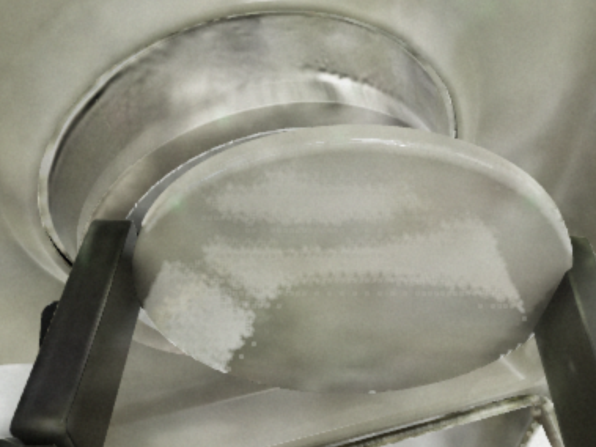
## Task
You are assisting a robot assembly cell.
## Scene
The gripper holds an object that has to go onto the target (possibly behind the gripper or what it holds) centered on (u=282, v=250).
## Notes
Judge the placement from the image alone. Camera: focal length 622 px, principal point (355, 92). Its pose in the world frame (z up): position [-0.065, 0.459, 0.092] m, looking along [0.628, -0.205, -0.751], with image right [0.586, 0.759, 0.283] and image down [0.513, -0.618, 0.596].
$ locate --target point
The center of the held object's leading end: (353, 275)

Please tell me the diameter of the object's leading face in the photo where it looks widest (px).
430
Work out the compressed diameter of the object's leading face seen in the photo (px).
252
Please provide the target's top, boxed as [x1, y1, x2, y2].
[113, 130, 429, 345]
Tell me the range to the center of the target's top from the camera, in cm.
13.8 cm
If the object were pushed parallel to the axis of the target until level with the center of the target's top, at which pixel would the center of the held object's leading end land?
(333, 219)
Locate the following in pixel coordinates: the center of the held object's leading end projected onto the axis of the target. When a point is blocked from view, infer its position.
(296, 309)
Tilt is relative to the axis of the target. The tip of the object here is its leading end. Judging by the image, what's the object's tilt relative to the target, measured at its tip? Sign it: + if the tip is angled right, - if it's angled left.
15°
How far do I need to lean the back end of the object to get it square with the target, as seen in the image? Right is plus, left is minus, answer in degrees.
15°
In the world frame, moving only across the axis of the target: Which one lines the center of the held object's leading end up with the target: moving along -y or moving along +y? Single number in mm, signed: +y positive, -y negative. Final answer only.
-13
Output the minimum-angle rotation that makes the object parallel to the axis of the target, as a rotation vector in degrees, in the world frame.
[-13, 8, 0]
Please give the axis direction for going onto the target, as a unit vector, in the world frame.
[0.00, 0.00, -1.00]
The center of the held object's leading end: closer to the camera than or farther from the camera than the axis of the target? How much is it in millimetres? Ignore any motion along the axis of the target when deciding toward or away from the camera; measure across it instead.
5 mm closer
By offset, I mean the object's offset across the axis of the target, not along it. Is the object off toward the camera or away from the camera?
toward the camera
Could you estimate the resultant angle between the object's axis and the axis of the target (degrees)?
15
